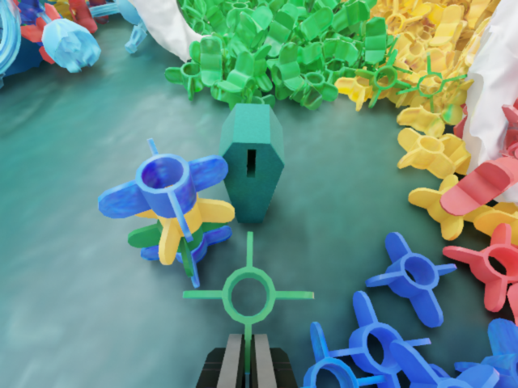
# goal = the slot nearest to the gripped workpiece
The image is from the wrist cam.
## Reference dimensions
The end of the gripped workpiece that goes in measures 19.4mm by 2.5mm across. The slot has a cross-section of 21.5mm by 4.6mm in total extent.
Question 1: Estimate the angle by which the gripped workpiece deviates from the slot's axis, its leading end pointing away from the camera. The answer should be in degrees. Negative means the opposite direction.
-10
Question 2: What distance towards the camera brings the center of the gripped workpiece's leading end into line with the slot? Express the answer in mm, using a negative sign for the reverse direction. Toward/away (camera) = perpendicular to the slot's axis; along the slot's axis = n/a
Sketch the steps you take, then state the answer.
Leading end at (250, 233), slot at (251, 164)
Gap along the axis ≈ 32.0 mm
Pushed straight in, it lands at (251, 181)
Its miss has a component of 16.8 px further from the camera
Scale that way ≈ 1.19 px/mm
Offset = 16.8 / 1.19 = 14.1 mm
Answer: 14.1
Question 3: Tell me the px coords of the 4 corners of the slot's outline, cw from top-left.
(246, 149), (256, 149), (255, 177), (246, 177)
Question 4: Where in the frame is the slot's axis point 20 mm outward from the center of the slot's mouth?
(249, 196)
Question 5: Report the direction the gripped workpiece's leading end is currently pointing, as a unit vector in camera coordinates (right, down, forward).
[0.00, -0.91, 0.42]
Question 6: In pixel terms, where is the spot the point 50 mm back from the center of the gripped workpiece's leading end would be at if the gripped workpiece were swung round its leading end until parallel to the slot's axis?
(246, 354)
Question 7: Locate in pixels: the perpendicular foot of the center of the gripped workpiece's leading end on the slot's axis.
(249, 218)
